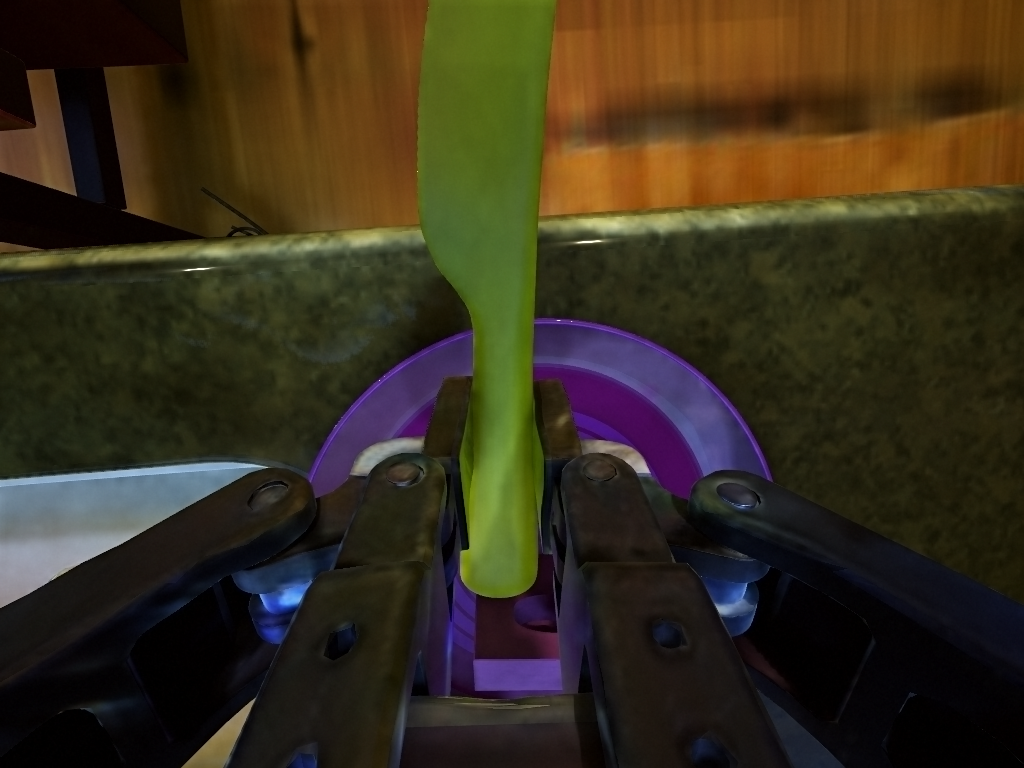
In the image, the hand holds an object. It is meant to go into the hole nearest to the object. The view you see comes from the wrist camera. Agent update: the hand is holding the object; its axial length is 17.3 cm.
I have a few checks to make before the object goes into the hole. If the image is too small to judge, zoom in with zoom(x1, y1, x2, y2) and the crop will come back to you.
zoom(310, 410, 620, 720)
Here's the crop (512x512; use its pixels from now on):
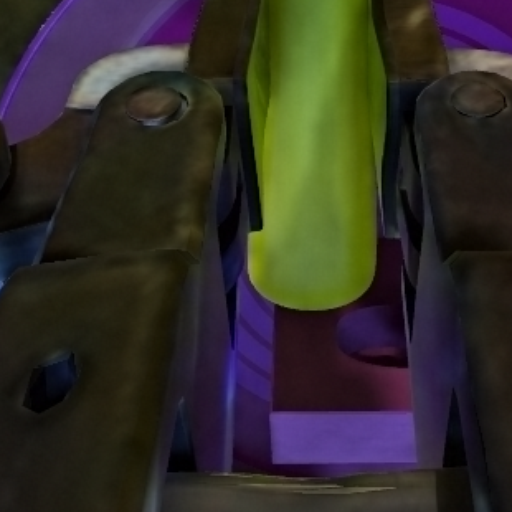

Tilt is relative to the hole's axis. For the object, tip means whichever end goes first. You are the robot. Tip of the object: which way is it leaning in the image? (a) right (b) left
a

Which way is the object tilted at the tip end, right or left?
Right

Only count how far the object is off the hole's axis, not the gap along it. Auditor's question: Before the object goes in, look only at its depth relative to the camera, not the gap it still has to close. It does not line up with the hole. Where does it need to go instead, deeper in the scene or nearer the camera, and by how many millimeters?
Nearer the camera, 1 mm

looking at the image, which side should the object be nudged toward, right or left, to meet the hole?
right

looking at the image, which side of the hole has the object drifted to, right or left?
left

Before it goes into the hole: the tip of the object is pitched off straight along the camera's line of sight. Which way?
Toward the lens

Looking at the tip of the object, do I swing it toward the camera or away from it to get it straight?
Away

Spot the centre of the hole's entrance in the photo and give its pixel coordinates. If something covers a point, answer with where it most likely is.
(402, 335)

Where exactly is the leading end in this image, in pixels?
(311, 302)

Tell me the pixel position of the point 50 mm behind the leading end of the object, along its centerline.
(316, 96)

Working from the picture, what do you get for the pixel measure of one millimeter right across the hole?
5.3

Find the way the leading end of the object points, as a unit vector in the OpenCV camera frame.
[-0.03, 0.88, 0.48]

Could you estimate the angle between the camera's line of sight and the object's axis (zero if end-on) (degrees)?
35°

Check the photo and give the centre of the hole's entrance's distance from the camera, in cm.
15.3 cm

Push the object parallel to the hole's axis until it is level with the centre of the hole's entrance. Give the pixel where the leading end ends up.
(311, 313)
